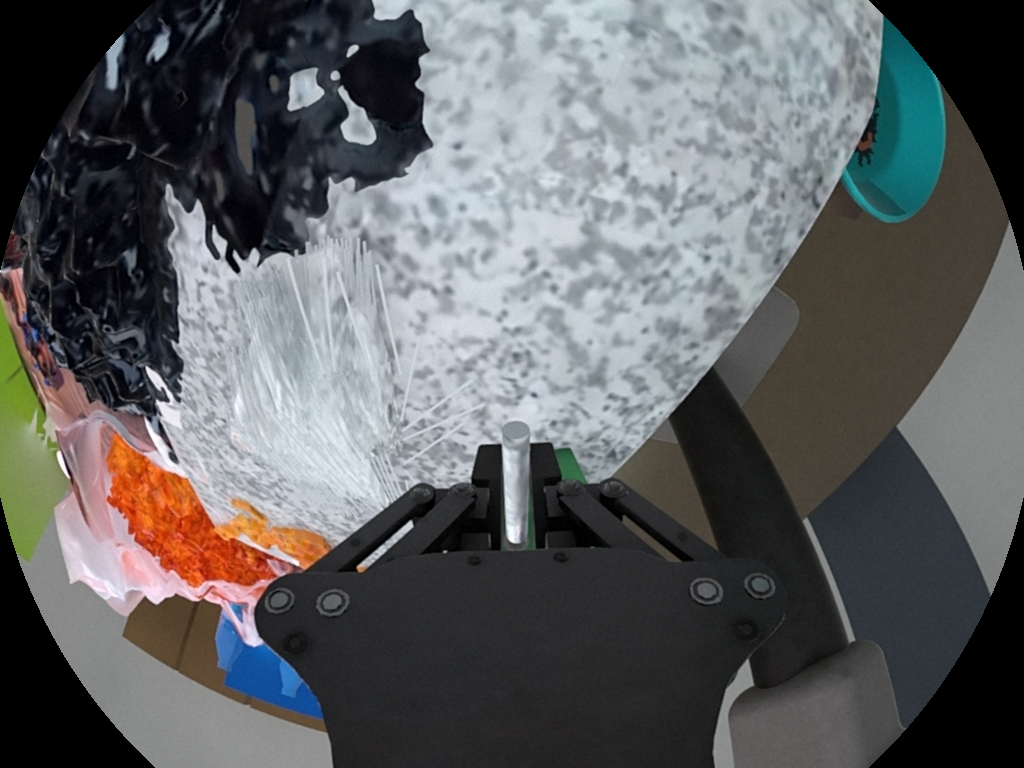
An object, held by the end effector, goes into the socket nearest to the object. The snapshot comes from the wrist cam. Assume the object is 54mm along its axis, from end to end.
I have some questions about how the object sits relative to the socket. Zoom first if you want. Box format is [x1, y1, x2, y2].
[470, 470, 580, 580]
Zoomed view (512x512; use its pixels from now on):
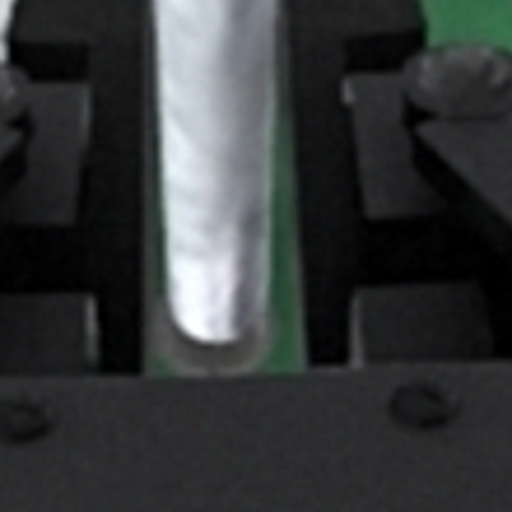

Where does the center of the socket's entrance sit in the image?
x=214, y=326

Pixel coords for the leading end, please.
x=218, y=301

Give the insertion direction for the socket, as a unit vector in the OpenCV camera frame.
[0.02, 0.78, 0.62]

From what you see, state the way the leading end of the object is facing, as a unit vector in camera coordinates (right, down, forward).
[0.02, 0.83, 0.56]

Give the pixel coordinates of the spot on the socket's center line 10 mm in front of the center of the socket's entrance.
x=213, y=273

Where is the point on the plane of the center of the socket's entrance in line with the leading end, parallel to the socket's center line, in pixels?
x=219, y=347

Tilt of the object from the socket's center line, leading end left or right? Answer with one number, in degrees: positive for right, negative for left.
0

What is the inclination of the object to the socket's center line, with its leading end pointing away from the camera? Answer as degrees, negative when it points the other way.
-5

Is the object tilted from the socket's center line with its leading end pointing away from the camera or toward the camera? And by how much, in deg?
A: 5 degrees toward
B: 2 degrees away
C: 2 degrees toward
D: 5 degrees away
A

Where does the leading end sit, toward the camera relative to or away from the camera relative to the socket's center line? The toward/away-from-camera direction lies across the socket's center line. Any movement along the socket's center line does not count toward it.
Toward

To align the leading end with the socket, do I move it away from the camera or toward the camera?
Away

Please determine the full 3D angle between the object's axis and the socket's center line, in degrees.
5 degrees
